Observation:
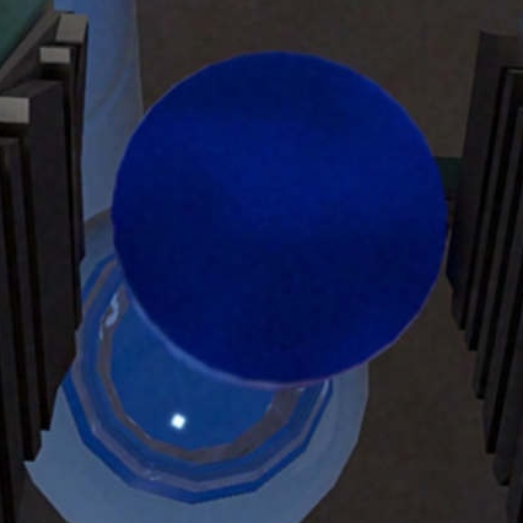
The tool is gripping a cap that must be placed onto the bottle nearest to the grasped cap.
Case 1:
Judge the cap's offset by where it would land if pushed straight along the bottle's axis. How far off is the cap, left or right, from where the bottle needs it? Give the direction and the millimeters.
5.7 mm right

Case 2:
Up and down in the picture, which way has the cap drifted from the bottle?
Up

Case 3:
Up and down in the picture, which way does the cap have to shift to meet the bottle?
Down

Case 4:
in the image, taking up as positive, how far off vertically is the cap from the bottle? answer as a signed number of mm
+10.5 mm
